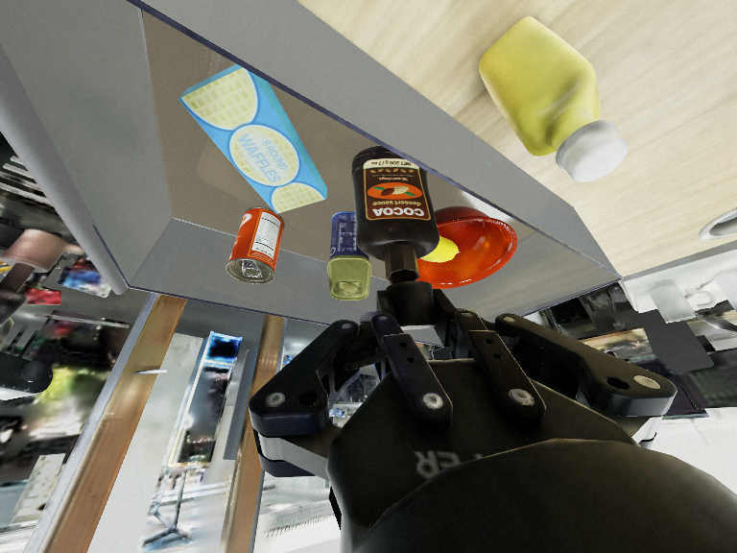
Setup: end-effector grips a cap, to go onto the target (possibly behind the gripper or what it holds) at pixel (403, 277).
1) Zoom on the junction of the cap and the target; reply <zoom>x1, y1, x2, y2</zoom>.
<zoom>320, 210, 490, 380</zoom>
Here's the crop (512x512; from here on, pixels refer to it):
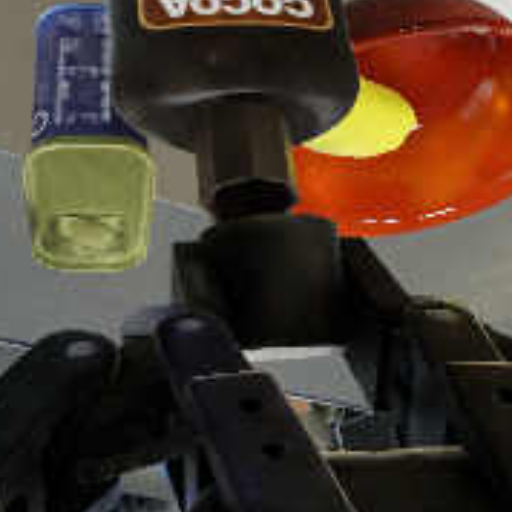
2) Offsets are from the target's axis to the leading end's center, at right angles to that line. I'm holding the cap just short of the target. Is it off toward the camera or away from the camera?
It's off toward the camera.
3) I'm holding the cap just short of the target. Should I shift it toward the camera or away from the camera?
I should shift it away from the camera.
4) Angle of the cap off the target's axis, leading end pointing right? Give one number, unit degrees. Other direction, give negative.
3
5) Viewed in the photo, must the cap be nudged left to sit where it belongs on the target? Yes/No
Yes
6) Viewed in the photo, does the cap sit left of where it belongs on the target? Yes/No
No
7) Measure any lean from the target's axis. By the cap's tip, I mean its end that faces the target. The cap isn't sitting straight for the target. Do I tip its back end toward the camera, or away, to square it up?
Toward
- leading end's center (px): (266, 231)
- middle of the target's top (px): (250, 203)
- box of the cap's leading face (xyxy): [199, 212, 337, 247]
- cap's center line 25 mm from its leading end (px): (276, 346)
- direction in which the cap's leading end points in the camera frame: [-0.04, -0.96, 0.29]
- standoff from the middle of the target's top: 1.79 cm
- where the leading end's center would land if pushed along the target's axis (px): (257, 164)
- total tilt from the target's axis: 16°
